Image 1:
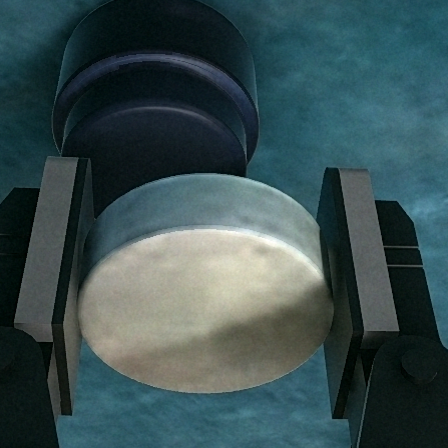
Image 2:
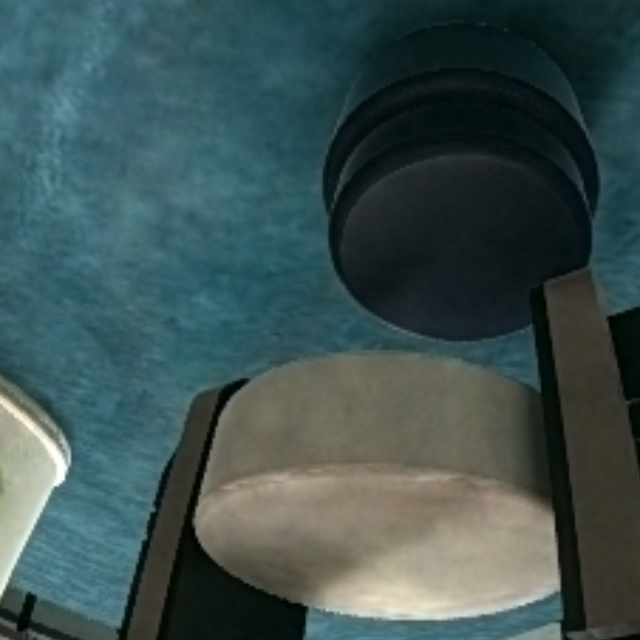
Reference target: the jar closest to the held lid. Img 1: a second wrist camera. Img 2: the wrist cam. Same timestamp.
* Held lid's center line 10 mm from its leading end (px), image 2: (392, 546)
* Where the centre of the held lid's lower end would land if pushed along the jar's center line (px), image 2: (410, 303)
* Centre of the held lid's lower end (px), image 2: (397, 463)
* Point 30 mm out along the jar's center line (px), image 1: (146, 301)
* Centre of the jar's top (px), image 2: (460, 258)
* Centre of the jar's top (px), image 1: (154, 177)
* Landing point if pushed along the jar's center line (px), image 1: (206, 161)

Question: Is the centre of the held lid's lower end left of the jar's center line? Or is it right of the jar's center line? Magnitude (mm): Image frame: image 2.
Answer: Left, 6.3 mm

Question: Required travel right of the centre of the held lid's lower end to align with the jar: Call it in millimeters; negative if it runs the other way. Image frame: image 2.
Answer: +6.3

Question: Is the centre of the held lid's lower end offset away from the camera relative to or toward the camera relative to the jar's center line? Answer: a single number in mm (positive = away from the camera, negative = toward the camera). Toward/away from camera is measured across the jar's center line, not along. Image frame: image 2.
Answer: +8.4
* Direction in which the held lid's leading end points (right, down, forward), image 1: [-0.04, -0.71, 0.71]
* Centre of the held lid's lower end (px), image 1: (206, 261)
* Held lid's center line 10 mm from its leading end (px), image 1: (206, 308)

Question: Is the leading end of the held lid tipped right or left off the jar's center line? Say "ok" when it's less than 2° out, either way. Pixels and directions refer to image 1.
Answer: ok

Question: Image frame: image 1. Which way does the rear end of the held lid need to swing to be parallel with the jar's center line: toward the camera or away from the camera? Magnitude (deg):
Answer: Away, 1°
